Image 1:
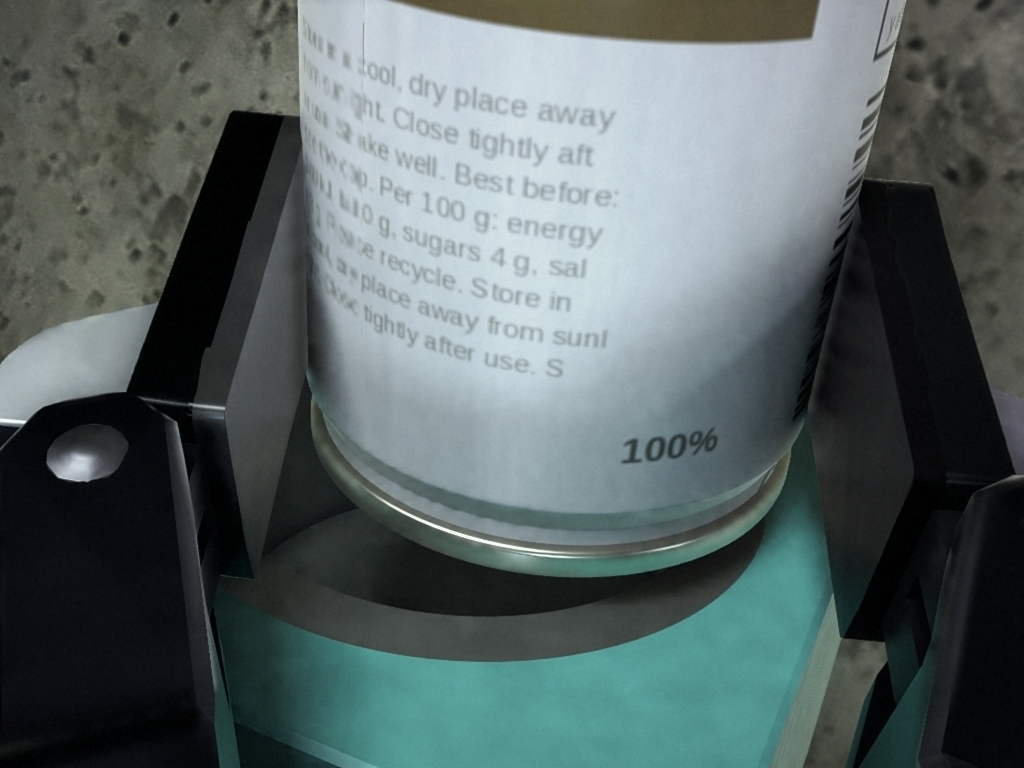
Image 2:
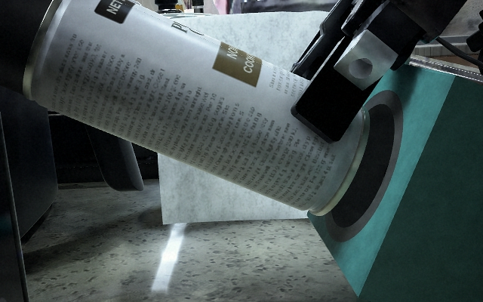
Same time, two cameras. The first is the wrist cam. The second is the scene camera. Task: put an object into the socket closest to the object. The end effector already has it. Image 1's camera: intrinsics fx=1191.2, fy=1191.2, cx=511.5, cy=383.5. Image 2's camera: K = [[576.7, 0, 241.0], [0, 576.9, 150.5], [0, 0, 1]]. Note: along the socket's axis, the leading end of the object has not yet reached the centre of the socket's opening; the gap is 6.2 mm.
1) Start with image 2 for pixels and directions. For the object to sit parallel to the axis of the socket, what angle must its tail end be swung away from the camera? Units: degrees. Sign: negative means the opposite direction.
-0.9
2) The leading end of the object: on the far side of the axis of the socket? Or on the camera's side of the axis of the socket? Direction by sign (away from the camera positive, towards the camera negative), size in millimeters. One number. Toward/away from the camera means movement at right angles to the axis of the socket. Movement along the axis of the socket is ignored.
9
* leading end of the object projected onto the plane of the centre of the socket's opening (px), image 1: [544, 471]
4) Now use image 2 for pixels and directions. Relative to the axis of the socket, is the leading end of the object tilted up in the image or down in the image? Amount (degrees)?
3.5° down
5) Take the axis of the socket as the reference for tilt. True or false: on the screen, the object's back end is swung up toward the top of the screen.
True
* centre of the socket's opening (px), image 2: [360, 165]
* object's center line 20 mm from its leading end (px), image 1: [568, 256]
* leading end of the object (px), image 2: [339, 160]
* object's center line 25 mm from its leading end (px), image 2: [287, 138]
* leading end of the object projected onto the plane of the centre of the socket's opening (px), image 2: [352, 165]
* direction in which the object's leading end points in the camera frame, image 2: [0.91, 0.38, 0.16]
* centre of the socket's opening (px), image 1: [467, 460]
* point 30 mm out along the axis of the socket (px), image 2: [294, 142]
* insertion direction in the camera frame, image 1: [-0.08, 0.88, 0.47]
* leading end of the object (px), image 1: [549, 423]
